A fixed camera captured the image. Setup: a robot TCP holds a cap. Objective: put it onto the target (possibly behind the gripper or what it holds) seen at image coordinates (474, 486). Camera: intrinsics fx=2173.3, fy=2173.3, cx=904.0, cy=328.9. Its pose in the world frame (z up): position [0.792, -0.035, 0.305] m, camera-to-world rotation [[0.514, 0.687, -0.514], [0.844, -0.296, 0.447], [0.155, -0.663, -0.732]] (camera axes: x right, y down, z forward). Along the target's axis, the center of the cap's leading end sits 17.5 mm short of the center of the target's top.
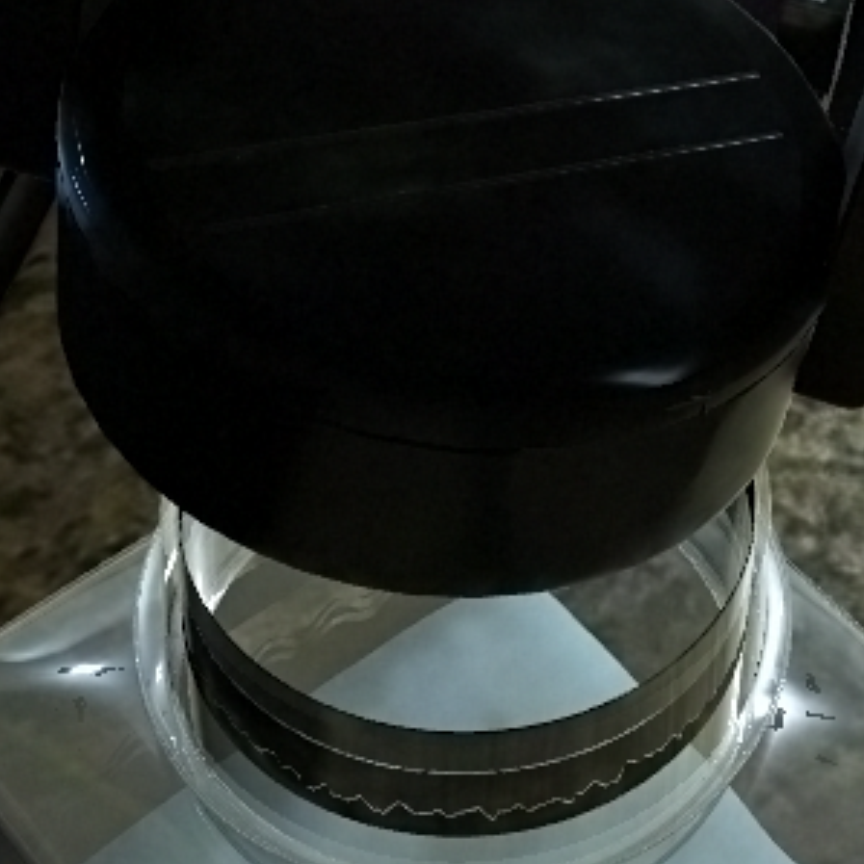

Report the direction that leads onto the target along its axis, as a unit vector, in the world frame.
[0.00, 0.00, -1.00]
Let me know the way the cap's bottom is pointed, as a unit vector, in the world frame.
[-0.03, -0.12, -0.99]
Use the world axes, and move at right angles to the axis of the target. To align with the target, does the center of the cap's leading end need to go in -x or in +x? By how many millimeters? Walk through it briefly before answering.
Move right ≈ 2.6 mm, along [0.41, 0.91, 0.00]
Move away from the camera ≈ -3.6 mm, along [-0.91, 0.41, 0.00]
x: 2.6 × 0.41 + -3.6 × -0.91 = 4.3 mm
So: +x, 4.3 mm
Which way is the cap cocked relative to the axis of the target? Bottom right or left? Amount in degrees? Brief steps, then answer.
Bottom at [442, 308]
10 mm back along its center line: [459, 216]
If it were straight, that would be at [441, 216]
The difference has a component of 17.5 px right
At about 14.03 px/mm, that's 17.5 / 14.03 = 1.2 mm
Its upper end leans asin(1.2 / 10) = 7° that way, so its bottom points left
So: left, 7 deg
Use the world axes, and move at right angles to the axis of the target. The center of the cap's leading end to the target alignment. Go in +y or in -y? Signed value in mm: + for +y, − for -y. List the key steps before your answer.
Move right ≈ 2.6 mm, along [0.41, 0.91, 0.00]
Move away from the camera ≈ -3.6 mm, along [-0.91, 0.41, 0.00]
y: 2.6 × 0.91 + -3.6 × 0.41 = 0.9 mm
So: 0.9
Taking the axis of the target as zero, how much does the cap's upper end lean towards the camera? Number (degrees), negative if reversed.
-1
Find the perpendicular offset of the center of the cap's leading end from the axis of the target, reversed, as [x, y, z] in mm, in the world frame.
[4.3, 0.9, 0.0]
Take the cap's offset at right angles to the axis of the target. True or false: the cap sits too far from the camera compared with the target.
True
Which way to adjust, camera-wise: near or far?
Near.
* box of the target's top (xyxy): [160, 267, 771, 748]
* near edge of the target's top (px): [473, 750]
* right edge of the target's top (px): [773, 484]
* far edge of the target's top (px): [474, 265]
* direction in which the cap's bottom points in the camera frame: [-0.27, 0.67, 0.69]
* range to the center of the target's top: 18.0 cm
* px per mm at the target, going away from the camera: 9.8
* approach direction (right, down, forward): [-0.16, 0.66, 0.73]
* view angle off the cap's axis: 44 deg
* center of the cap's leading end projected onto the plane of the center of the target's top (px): [442, 451]
